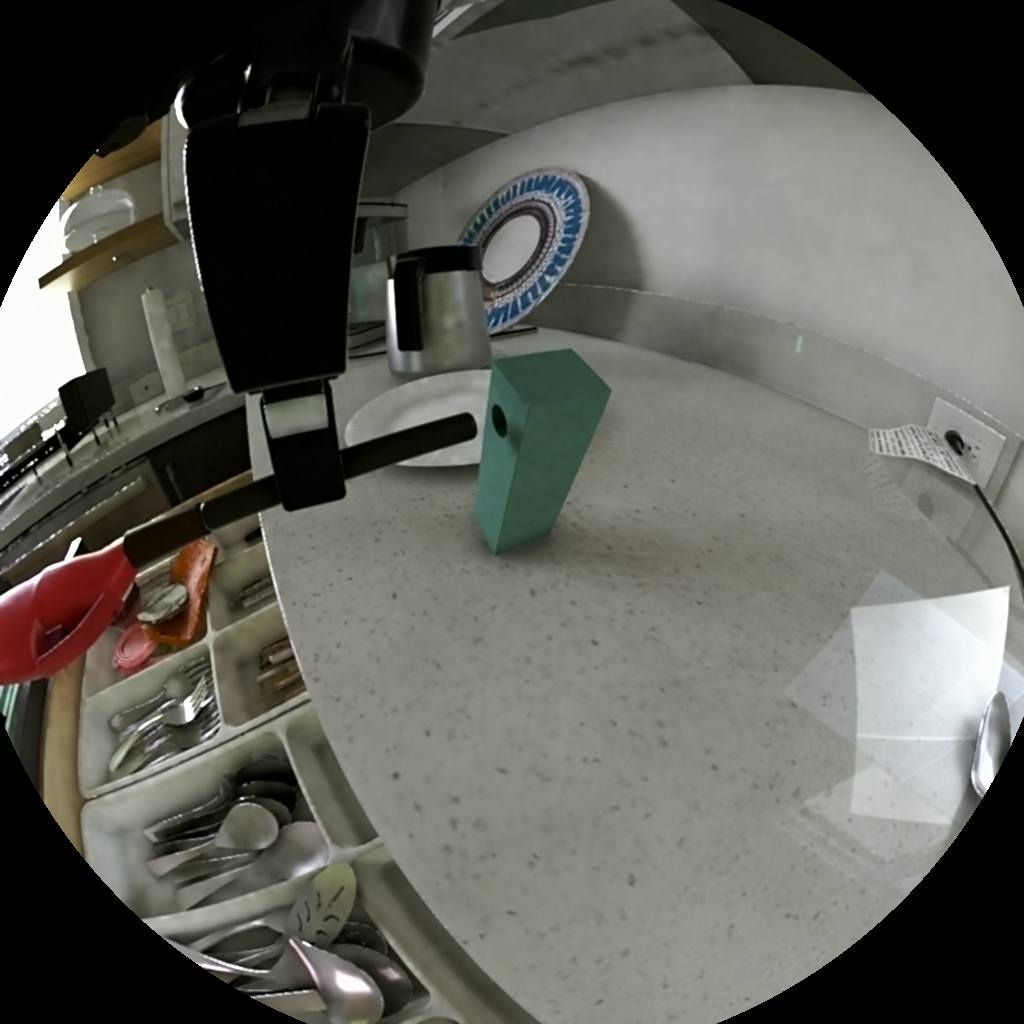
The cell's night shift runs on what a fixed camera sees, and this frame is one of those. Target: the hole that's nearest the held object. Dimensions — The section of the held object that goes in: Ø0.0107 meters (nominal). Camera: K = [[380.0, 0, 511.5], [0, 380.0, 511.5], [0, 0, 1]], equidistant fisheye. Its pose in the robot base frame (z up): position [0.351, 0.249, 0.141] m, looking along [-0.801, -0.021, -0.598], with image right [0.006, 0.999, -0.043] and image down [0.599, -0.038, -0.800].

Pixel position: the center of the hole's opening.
(499, 421)
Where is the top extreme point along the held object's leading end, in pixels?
(469, 411)
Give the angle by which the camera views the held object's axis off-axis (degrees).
69.9 degrees
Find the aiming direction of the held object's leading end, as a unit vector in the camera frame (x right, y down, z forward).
[0.87, -0.33, 0.37]
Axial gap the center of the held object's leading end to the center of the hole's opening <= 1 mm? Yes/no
No
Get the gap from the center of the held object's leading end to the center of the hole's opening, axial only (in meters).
0.011 m
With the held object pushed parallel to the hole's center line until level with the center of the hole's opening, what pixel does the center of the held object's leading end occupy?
(500, 417)
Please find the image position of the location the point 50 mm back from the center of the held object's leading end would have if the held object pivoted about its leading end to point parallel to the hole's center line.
(338, 463)
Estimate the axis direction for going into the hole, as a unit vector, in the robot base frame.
[-0.47, 0.89, 0.00]
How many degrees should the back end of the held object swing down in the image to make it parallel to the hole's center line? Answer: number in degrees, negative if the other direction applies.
-0.8
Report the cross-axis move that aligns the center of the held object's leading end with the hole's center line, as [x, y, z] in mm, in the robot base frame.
[-1.2, -0.7, -1.9]
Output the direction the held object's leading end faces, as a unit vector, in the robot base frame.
[-0.49, 0.87, 0.00]
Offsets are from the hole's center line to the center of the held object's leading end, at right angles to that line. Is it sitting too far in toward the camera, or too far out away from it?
Too far in toward the camera
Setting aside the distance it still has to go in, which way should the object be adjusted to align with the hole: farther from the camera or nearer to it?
Farther
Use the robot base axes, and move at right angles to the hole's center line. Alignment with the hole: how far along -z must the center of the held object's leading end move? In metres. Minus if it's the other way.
0.002
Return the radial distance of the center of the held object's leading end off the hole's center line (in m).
0.002 m
